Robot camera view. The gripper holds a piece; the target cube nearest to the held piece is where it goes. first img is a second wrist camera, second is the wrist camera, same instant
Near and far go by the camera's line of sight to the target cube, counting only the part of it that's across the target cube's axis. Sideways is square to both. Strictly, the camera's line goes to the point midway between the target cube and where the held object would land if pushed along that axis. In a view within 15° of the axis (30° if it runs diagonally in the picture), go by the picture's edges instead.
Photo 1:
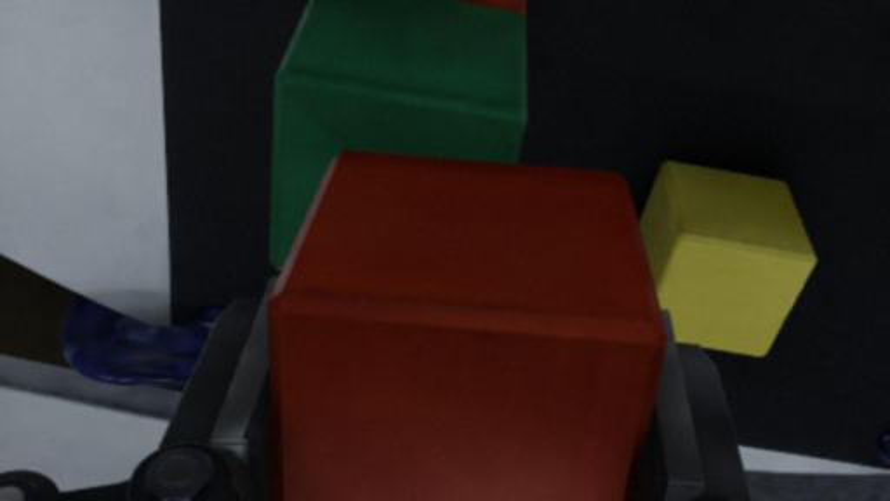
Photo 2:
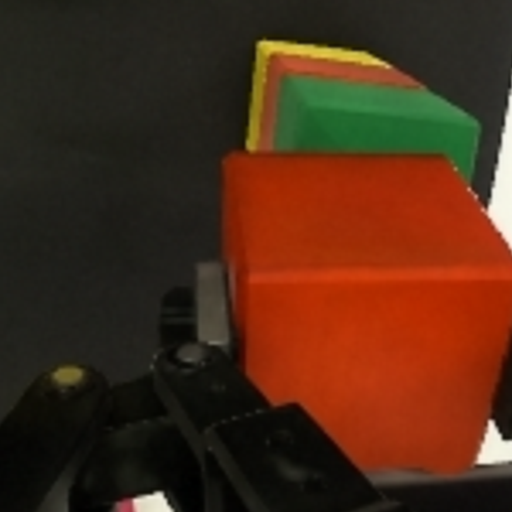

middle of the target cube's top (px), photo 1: (387, 199)
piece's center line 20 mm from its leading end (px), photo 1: (465, 347)
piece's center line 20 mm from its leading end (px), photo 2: (345, 298)
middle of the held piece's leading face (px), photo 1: (469, 284)
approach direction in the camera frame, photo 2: [0.00, -0.41, 0.91]
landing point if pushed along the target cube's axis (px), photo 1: (476, 196)
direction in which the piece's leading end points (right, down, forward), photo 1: [0.06, -0.47, 0.88]
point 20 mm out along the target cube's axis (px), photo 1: (375, 259)
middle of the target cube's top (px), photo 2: (381, 201)
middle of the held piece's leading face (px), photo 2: (331, 250)
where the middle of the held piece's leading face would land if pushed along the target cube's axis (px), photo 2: (313, 211)
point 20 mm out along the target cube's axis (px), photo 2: (400, 226)

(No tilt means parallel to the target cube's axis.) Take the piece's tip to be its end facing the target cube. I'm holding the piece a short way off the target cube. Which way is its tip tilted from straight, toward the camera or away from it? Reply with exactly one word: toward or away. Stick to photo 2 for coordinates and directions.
toward

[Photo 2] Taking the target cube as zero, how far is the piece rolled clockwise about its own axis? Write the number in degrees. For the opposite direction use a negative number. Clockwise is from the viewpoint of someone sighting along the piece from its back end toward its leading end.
-5

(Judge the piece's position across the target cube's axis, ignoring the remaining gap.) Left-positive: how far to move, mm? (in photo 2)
-16.8 mm

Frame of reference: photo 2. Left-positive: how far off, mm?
16.8 mm

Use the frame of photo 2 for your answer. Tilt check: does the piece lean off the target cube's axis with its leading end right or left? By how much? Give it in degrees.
5° right

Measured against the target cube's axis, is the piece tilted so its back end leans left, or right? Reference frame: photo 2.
left
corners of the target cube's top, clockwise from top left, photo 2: (302, 102), (482, 123), (449, 291), (281, 279)

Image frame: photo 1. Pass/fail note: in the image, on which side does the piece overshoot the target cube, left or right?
Right

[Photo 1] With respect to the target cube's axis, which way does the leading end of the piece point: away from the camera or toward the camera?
away
